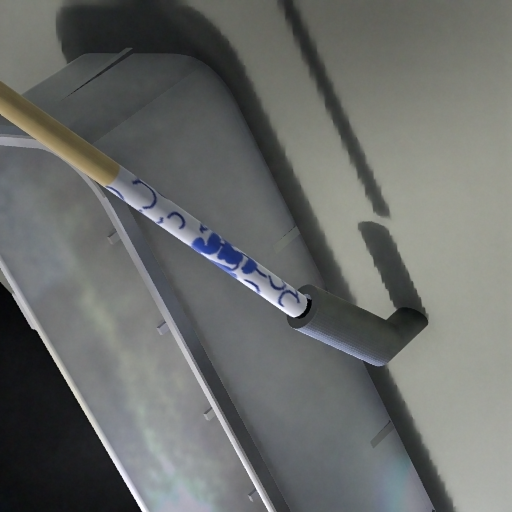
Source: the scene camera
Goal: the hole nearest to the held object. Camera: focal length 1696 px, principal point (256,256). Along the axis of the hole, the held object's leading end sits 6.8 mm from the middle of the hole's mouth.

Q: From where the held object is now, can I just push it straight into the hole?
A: No. Tilt the held object's rear end 8 deg toward the bottom of the picture, pivoting on its leading end. Shift the held object 0.7 mm toward the top of the picture and 7.9 mm to the far side. Then slide it straight in.
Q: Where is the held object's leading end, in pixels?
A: (299,307)
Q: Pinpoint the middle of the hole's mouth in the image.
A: (302,306)
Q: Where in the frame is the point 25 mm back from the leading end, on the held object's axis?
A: (240,265)
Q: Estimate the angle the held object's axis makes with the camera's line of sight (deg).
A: 55 deg
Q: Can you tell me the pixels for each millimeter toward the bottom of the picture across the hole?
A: 3.4
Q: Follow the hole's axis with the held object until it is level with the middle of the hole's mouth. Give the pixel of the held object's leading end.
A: (316,315)
